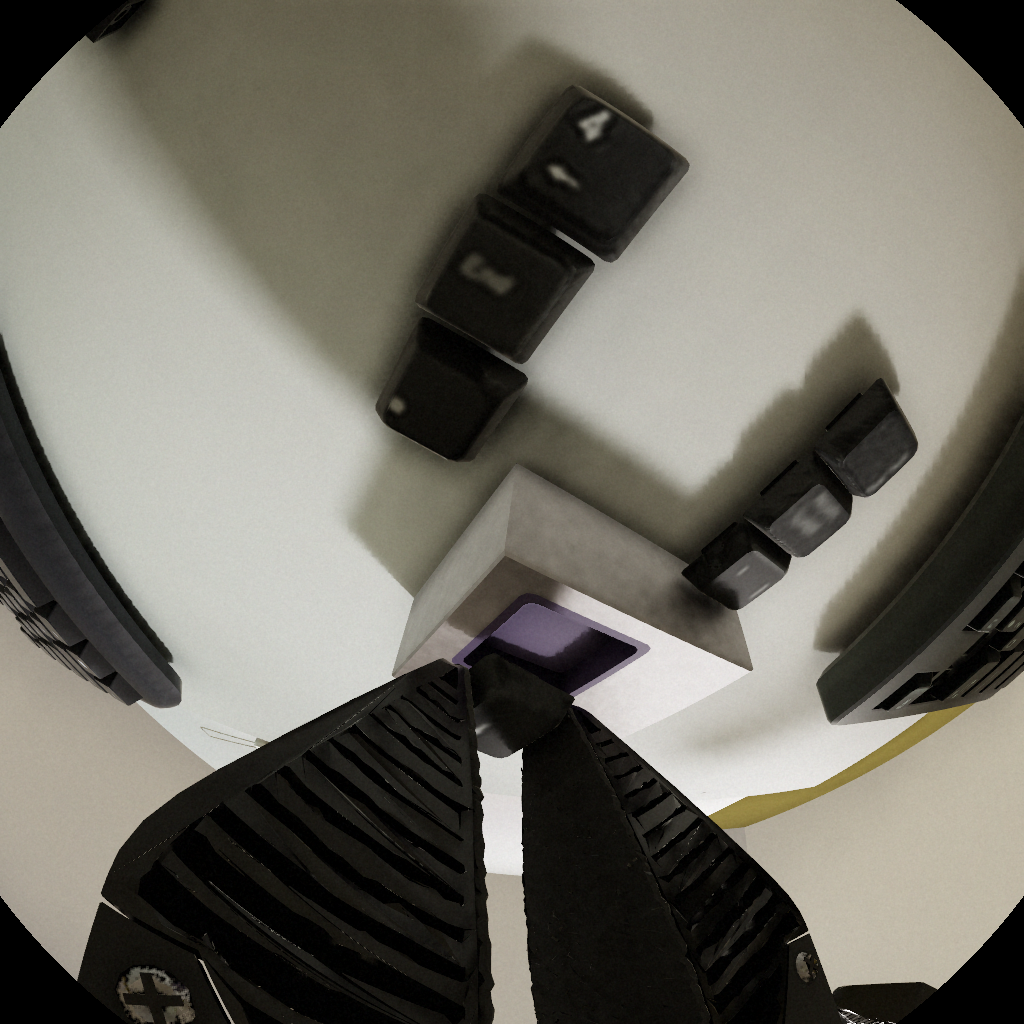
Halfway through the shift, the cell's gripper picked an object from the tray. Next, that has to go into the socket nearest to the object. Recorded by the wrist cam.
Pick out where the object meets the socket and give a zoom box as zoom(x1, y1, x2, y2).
zoom(320, 480, 730, 890)
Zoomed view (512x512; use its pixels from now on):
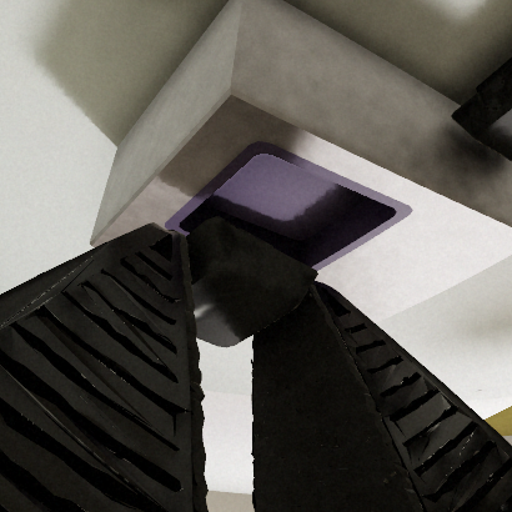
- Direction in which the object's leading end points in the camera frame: [-0.04, -0.46, 0.89]
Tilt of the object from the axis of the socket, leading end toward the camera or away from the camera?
Away
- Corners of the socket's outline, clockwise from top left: [174, 227], [261, 149], [401, 211], [301, 273]
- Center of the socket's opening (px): [284, 222]
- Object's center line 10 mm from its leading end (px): [223, 311]
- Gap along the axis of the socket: 7 mm
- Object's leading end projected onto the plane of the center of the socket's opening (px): [226, 209]
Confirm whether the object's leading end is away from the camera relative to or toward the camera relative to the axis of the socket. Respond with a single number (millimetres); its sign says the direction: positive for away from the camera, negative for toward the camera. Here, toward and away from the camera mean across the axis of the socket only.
-2
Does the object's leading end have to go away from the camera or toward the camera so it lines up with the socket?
Away
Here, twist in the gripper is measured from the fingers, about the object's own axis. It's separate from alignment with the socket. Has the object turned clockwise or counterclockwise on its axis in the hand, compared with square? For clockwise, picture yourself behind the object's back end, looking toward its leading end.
Clockwise
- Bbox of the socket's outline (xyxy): [174, 149, 401, 273]
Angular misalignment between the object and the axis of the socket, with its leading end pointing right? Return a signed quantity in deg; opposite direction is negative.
-7
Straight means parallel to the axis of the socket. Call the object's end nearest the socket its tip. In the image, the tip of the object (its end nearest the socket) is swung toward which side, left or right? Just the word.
left
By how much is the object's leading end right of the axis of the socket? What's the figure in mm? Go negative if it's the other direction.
-8
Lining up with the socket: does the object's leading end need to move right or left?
Right
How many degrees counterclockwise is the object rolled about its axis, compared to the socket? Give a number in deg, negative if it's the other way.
-9
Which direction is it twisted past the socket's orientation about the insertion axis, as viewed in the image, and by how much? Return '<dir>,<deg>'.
clockwise,9
